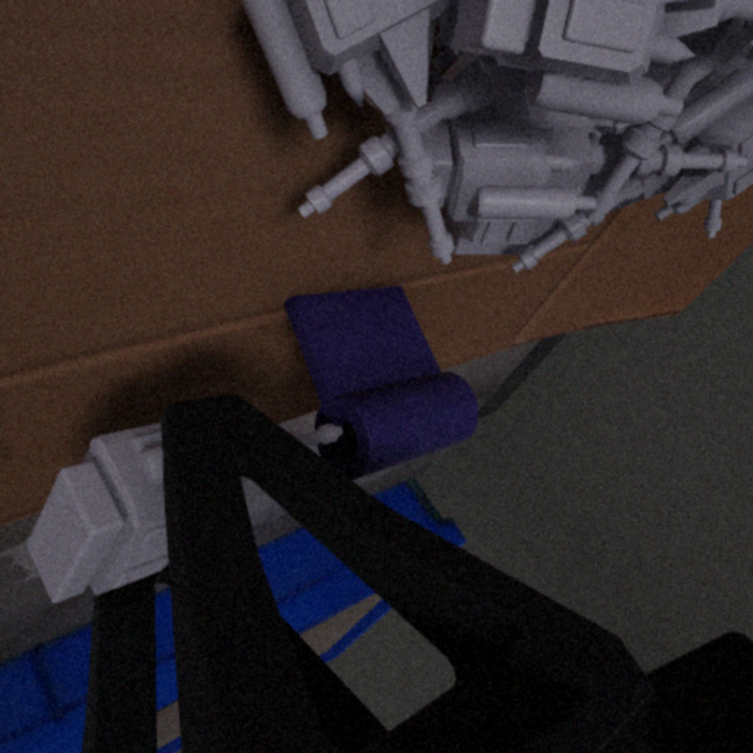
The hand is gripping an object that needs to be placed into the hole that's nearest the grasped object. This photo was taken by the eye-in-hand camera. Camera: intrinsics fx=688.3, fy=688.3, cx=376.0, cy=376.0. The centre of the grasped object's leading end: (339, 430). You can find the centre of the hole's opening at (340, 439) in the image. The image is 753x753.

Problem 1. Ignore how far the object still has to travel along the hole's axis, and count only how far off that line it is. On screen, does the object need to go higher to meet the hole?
No
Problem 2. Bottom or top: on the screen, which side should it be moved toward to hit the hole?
bottom
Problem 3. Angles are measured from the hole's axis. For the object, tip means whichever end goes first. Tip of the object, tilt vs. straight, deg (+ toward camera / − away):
-5°
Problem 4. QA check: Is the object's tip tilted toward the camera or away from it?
The tip is tilted 5° away from the camera.
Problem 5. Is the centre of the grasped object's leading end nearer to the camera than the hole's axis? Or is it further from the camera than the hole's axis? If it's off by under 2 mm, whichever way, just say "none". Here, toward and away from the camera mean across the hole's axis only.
nearer
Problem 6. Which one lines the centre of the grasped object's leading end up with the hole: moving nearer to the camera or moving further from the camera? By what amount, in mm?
2.7 mm further
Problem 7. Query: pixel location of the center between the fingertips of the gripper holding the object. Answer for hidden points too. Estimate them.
(163, 458)
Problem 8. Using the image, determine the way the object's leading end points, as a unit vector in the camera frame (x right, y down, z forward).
[0.66, -0.14, 0.74]
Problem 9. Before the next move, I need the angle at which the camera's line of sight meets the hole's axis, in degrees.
52
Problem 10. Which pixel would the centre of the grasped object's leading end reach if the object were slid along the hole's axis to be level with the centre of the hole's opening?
(345, 428)
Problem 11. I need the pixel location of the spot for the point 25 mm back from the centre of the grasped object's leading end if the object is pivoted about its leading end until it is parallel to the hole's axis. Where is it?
(247, 456)
